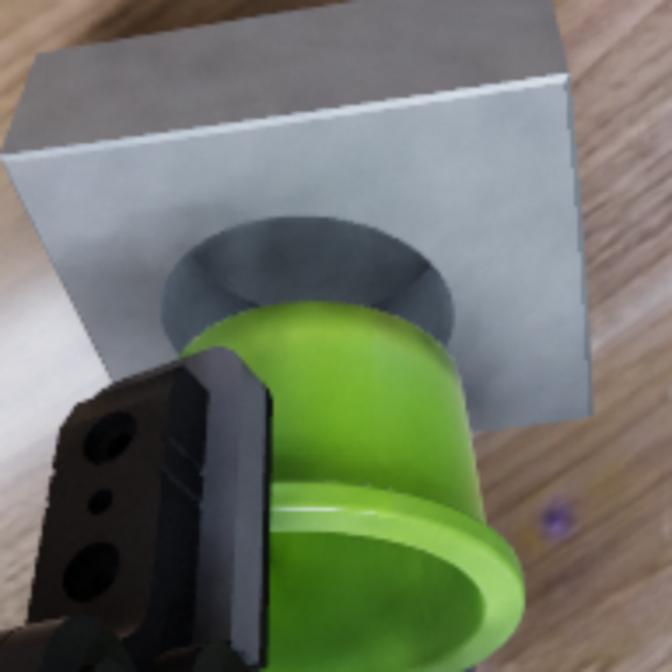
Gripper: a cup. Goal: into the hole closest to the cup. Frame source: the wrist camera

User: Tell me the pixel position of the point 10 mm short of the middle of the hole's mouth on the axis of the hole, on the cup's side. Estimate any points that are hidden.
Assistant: (303, 373)
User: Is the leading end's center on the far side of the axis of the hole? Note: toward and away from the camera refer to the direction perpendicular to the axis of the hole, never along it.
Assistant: no
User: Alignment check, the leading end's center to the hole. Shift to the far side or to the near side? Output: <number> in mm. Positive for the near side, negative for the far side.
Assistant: -2.9
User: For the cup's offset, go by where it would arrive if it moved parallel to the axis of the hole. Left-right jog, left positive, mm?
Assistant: 1.9 mm
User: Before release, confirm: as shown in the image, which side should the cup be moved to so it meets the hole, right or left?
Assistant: Left
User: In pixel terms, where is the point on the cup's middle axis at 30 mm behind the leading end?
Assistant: (309, 585)
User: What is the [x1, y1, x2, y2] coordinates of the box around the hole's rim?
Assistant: [160, 216, 454, 408]
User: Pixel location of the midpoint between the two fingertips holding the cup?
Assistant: (294, 531)
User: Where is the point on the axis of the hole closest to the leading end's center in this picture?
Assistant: (301, 407)
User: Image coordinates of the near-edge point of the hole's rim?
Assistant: (311, 216)
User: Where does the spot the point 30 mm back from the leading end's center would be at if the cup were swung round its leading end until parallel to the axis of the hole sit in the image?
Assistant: (304, 586)
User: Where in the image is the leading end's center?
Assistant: (315, 395)
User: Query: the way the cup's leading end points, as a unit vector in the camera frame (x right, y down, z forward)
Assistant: [0.08, -0.58, 0.81]
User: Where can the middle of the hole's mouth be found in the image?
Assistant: (306, 321)
